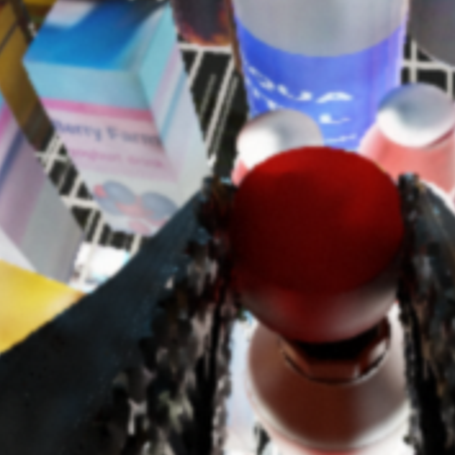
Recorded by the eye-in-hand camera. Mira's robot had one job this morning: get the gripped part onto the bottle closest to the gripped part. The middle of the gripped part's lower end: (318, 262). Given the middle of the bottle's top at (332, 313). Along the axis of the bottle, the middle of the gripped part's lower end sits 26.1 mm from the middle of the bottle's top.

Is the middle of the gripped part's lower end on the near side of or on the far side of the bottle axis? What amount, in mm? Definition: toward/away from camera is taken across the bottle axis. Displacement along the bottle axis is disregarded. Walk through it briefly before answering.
Leading end at (318, 262), bottle at (332, 313)
Gap along the axis ≈ 26.1 mm
Pushed straight on, it lands at (322, 314)
Its miss has a component of 0.7 px to the near side
Scale that way ≈ 4.28 px/mm
Offset = 0.7 / 4.28 = 0.2 mm
=> 0.2 mm to the near side
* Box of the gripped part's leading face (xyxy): [232, 192, 406, 342]
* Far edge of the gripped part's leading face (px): (315, 192)
